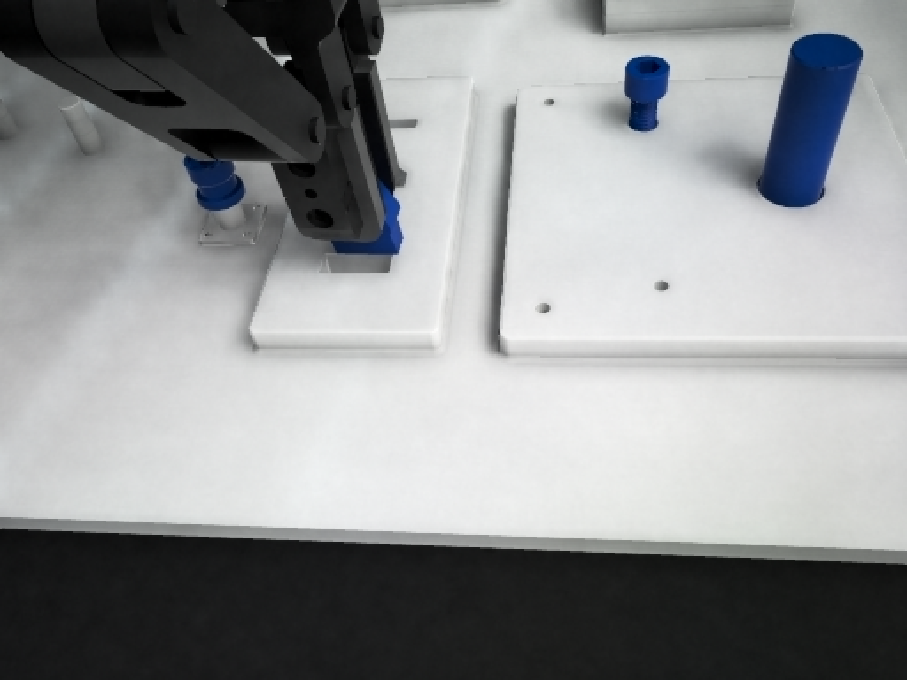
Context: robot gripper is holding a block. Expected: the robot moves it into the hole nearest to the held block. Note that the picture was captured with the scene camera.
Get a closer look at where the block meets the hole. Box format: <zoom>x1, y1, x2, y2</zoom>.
<zoom>230, 140, 440, 350</zoom>
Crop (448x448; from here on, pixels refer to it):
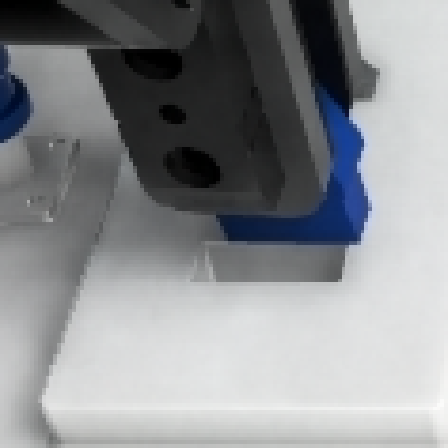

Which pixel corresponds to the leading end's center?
(299, 224)

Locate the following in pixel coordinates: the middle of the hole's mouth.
(269, 261)

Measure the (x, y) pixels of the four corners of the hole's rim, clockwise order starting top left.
(200, 241), (348, 240), (339, 281), (188, 283)

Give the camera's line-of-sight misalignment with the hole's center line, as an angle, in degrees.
48°

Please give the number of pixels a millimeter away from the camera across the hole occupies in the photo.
5.3

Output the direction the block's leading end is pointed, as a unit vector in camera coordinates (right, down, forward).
[0.20, 0.61, 0.77]

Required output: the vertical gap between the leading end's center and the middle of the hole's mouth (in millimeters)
2 mm

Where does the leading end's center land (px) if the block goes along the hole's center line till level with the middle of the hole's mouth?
(302, 236)

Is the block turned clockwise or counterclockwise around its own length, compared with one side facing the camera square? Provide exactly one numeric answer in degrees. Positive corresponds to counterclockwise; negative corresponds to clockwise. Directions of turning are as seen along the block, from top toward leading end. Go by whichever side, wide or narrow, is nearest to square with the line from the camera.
-31

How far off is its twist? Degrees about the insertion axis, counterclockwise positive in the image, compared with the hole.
-7

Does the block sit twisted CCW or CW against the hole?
It sits twisted 7° CW.

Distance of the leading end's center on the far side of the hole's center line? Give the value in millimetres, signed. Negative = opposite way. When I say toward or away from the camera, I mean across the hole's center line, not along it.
3

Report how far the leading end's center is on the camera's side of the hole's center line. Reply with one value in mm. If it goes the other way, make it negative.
-3
